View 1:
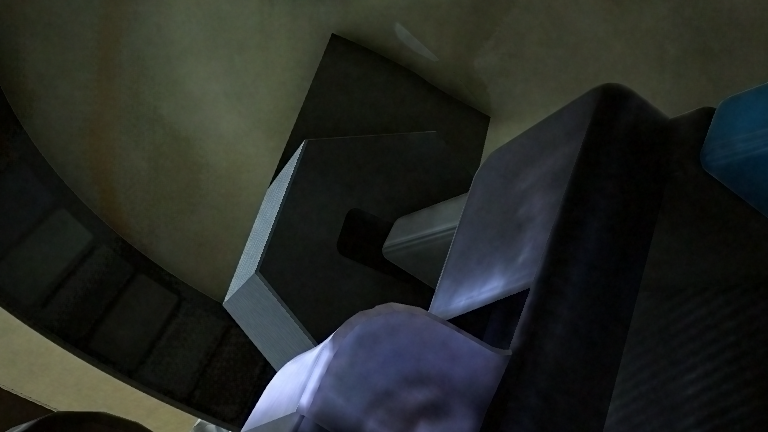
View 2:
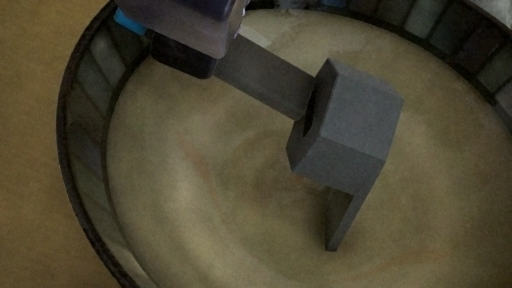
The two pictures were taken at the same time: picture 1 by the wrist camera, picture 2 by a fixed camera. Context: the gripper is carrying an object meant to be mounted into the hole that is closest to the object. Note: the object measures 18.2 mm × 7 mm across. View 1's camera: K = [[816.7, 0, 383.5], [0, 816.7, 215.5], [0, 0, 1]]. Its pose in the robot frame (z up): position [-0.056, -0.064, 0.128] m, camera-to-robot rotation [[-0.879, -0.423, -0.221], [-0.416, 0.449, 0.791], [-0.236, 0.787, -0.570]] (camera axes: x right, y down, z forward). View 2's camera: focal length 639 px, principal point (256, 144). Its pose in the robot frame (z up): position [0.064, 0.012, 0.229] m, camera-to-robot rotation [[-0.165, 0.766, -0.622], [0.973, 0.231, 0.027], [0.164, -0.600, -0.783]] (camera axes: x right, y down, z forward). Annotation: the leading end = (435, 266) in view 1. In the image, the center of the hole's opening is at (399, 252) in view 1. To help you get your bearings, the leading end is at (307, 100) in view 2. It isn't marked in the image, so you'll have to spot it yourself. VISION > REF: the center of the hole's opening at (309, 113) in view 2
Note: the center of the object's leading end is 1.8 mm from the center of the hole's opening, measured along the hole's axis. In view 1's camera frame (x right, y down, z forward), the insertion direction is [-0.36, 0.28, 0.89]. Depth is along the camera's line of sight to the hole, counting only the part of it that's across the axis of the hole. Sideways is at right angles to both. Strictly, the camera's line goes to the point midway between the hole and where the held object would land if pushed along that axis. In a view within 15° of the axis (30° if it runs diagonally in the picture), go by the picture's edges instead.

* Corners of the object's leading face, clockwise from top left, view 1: (395, 214), (492, 276), (474, 316), (375, 255)
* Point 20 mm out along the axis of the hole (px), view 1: (459, 214)
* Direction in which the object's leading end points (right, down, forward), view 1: [-0.40, 0.16, 0.90]
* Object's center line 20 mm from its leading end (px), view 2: (258, 72)
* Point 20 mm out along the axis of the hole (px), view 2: (257, 92)
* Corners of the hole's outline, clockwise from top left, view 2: (316, 87), (311, 126), (302, 139), (307, 101)
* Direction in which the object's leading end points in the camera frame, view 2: [0.86, 0.47, 0.20]
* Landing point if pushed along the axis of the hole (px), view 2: (311, 101)
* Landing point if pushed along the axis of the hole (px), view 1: (430, 268)
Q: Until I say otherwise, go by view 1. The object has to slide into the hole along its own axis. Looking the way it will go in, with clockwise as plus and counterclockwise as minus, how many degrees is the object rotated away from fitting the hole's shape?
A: +7°
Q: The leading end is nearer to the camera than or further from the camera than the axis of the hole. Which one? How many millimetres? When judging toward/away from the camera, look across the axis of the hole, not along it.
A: 3 mm further
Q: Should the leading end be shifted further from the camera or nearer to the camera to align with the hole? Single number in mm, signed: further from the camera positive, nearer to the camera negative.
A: -3
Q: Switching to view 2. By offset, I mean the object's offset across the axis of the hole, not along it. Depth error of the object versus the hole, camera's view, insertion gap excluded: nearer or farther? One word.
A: farther
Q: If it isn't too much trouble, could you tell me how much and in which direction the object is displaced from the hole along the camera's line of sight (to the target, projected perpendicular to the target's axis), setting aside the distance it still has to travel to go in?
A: 4 mm away from the camera
